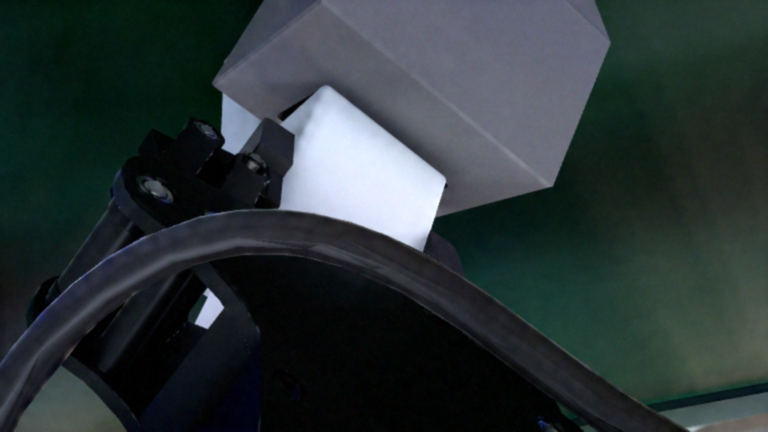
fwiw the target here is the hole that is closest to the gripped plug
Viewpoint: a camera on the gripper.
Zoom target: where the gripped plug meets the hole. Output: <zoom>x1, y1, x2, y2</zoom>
<zoom>260, 0, 580, 320</zoom>
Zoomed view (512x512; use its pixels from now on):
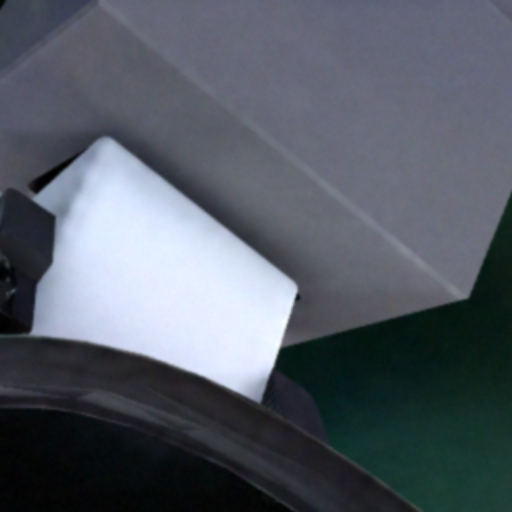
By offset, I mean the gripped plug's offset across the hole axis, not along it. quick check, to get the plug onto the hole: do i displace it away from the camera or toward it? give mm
away from the camera, 8 mm
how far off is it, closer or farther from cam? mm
closer, 8 mm
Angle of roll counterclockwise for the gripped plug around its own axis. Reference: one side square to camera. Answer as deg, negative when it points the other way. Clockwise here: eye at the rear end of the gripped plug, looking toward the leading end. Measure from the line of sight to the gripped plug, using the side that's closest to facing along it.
-21
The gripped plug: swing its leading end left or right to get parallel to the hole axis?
right
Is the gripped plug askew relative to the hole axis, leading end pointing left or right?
left
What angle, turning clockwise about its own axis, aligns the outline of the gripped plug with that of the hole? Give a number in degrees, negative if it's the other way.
2
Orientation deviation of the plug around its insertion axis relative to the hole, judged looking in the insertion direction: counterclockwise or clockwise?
counterclockwise
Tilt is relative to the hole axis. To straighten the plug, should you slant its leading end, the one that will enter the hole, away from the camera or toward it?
toward
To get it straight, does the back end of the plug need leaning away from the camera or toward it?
Away from the camera
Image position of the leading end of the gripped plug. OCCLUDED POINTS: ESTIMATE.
[161, 244]
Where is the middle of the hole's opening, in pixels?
[162, 241]
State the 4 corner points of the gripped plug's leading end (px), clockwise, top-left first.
[22, 205], [106, 129], [303, 284], [209, 345]
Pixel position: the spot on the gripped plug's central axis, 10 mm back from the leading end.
[141, 292]
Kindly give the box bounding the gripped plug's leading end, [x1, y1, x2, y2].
[22, 129, 303, 345]
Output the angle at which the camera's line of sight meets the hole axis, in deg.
63 degrees
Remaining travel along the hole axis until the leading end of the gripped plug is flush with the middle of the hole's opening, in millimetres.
5 mm
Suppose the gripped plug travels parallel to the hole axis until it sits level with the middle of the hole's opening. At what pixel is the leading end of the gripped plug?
[174, 220]
